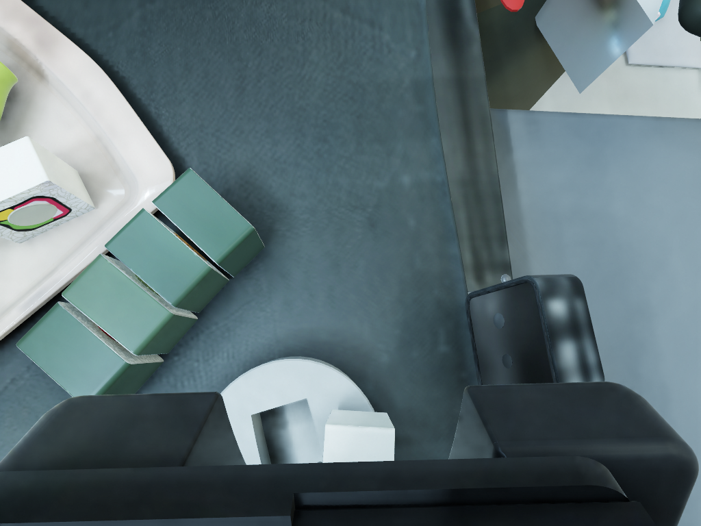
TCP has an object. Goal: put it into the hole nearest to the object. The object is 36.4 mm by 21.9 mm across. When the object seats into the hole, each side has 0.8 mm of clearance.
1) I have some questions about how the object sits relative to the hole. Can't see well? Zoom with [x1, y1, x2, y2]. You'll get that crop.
[140, 176, 490, 526]
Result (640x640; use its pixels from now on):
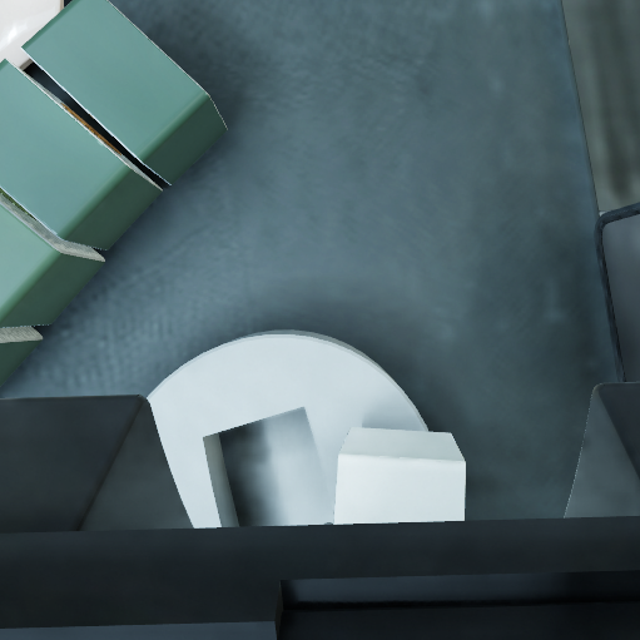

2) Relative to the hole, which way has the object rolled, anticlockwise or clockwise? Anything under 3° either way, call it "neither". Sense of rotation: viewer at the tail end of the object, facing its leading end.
Clockwise

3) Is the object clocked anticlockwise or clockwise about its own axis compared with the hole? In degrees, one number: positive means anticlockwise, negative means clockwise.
-19
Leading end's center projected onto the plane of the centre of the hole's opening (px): (392, 512)

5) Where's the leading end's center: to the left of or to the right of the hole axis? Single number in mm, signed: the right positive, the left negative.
25.1

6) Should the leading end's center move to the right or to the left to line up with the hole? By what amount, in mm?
25.1 mm left
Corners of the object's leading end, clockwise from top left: (350, 426), (450, 432), (443, 623), (339, 616)

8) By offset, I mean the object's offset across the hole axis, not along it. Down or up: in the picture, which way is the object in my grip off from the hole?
down

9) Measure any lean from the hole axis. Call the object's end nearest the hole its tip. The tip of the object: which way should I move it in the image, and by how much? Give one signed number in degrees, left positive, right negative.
5°

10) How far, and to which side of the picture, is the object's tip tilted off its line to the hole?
5° to the right
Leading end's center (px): (396, 522)
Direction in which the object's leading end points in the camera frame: [0.01, 0.21, 0.98]
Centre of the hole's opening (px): (275, 510)
